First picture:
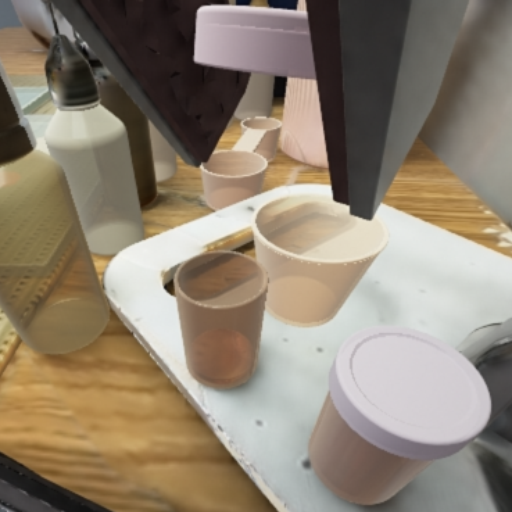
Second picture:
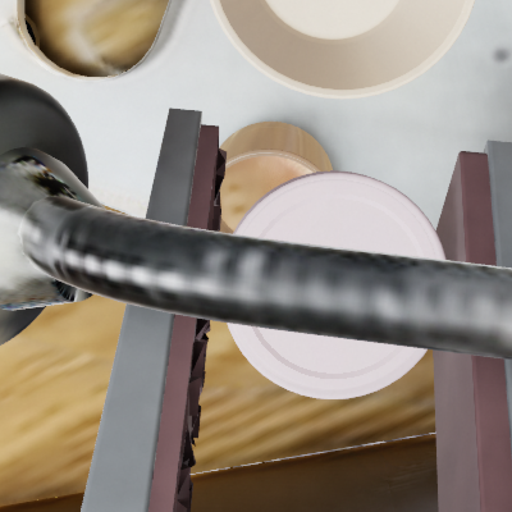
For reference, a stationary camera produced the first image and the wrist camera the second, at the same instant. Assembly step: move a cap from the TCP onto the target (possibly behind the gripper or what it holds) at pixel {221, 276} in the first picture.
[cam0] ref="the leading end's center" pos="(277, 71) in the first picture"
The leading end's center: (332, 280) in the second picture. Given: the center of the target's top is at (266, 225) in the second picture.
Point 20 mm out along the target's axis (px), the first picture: (221, 189)
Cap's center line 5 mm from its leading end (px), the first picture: (284, 24)
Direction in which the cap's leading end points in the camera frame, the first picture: [-0.08, 0.76, 0.64]
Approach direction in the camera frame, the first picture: [0.02, 0.67, 0.74]
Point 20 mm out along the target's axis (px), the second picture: (264, 263)
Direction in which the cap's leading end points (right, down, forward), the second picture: [-0.05, 0.00, 1.00]
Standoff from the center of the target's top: 37 mm
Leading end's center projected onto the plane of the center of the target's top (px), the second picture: (321, 205)
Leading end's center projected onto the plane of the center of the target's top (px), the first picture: (256, 280)
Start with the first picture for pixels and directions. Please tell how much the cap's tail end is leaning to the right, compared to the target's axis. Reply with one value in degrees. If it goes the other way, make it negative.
+5
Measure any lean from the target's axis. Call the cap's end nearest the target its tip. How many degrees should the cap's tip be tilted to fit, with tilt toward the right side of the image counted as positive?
5°
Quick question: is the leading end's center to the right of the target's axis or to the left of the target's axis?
Right
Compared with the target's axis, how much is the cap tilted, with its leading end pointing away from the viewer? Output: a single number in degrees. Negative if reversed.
-8
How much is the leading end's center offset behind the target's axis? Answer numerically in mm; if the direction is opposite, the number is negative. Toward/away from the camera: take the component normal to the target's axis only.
-1
